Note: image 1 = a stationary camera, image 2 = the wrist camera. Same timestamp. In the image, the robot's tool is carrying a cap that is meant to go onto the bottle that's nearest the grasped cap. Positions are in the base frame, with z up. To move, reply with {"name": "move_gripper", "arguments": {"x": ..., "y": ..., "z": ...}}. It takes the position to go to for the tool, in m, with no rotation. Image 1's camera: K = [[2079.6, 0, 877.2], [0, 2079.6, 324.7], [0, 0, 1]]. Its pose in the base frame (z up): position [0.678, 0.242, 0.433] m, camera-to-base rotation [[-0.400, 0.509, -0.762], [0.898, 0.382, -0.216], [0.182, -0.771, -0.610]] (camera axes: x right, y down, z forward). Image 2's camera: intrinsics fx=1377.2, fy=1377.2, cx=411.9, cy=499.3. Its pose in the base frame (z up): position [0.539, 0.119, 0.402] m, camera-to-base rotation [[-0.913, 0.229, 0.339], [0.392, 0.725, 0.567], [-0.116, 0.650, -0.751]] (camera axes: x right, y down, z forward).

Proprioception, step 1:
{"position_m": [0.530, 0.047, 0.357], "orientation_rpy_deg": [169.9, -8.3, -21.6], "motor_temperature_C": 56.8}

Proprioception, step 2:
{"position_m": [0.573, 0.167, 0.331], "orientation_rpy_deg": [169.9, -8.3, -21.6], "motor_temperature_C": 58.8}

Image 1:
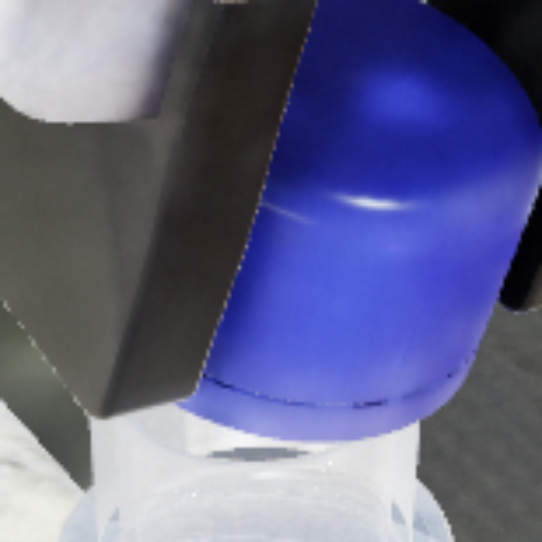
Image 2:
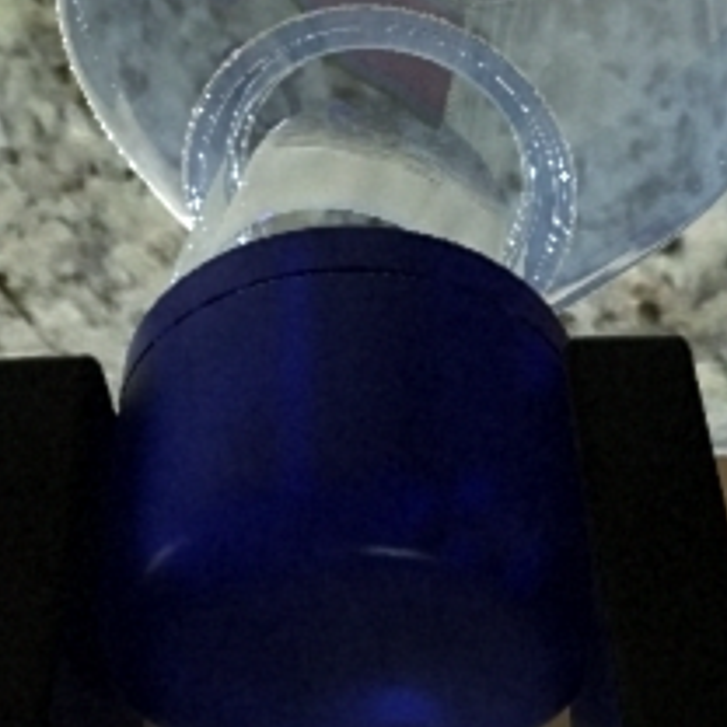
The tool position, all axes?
[0.573, 0.167, 0.331]

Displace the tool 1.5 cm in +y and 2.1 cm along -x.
{"name": "move_gripper", "arguments": {"x": 0.552, "y": 0.182, "z": 0.331}}

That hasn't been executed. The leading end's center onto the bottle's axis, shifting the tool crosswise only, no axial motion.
{"name": "move_gripper", "arguments": {"x": 0.575, "y": 0.166, "z": 0.331}}

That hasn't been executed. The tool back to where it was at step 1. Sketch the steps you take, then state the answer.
Now at [0.573, 0.167, 0.331]
Move by [-0.043, -0.120, 0.026]
x: 0.573 - 0.043 = 0.530
y: 0.167 - 0.120 = 0.047
z: 0.331 + 0.026 = 0.357
Answer: {"name": "move_gripper", "arguments": {"x": 0.530, "y": 0.047, "z": 0.357}}
